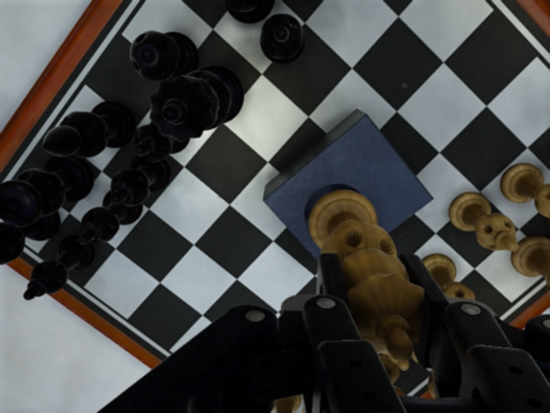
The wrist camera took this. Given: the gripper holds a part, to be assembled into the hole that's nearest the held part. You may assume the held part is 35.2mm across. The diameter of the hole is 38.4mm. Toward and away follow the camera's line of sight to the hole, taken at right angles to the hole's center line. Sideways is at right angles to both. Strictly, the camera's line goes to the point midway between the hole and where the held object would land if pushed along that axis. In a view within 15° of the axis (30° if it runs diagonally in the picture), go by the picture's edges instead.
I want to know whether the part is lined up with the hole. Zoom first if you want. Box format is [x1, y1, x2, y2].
[190, 140, 460, 410]
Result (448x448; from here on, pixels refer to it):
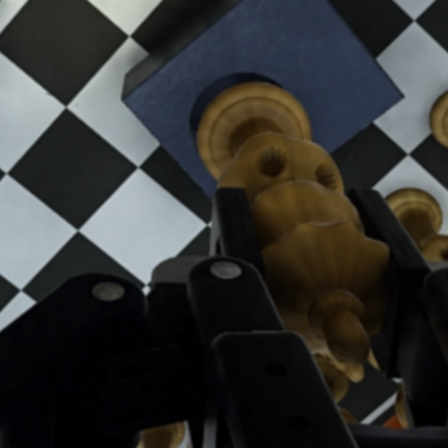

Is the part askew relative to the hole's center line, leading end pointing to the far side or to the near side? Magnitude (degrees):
far side, 1 degree

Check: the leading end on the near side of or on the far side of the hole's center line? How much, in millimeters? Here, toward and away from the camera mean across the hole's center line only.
near side, 7 mm

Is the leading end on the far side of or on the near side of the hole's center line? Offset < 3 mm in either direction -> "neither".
near side
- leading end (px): [252, 135]
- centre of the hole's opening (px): [242, 124]
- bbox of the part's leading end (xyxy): [197, 81, 309, 187]
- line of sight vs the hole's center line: 19 degrees
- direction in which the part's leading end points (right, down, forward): [0.03, -0.26, 0.96]
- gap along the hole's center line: 33 mm
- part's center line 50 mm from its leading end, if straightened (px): [277, 198]
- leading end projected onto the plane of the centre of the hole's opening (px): [241, 105]
